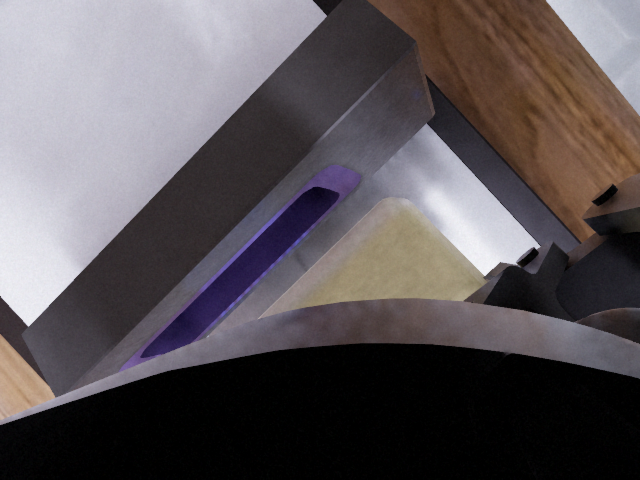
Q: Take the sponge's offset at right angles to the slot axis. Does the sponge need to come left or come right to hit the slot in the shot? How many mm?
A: Left, 17.7 mm

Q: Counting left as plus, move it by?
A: 17.7 mm

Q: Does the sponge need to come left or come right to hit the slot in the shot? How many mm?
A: Left, 17.7 mm

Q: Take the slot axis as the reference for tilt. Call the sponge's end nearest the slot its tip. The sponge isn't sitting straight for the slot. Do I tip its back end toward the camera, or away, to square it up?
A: Toward

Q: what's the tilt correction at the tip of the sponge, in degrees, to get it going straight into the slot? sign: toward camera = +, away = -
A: -5°

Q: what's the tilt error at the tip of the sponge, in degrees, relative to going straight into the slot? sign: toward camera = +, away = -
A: +5°
